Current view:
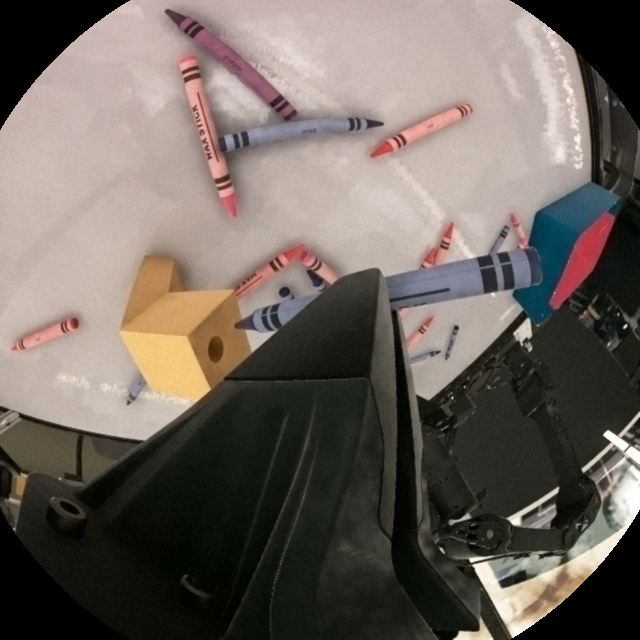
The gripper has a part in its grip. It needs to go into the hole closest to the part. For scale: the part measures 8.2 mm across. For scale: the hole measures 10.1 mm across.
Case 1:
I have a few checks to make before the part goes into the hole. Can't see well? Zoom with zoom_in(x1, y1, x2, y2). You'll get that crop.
zoom_in(200, 260, 330, 390)
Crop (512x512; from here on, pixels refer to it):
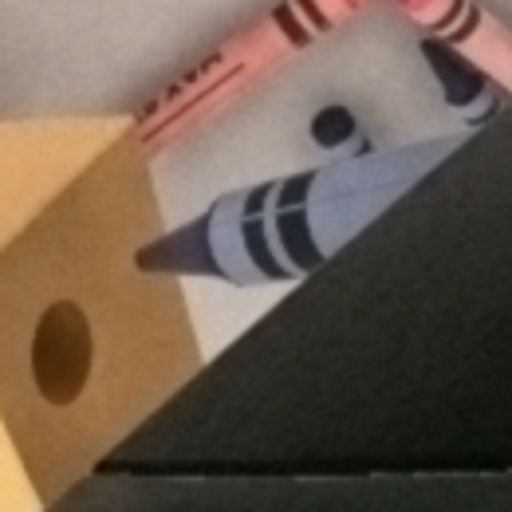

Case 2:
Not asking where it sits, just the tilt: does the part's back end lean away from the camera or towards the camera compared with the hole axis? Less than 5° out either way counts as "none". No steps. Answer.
Towards

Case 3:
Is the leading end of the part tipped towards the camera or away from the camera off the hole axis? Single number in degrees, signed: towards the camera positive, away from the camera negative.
-22

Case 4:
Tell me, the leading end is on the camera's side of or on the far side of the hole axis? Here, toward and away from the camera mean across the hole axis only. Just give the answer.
Far side

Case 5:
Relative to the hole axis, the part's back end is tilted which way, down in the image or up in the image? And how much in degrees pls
8° up

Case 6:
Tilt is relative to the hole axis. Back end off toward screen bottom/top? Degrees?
Toward screen top, 8°

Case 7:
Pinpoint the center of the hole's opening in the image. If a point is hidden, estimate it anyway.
[63, 352]

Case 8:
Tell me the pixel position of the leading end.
[142, 260]

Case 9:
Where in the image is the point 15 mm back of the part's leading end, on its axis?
[250, 236]

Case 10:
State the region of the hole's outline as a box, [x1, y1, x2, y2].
[31, 299, 92, 406]

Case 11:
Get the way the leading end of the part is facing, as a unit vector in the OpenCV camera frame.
[-0.82, 0.15, 0.55]

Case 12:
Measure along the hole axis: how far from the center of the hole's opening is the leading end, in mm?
7 mm

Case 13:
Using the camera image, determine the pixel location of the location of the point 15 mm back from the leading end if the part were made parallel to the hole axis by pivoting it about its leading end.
[288, 265]
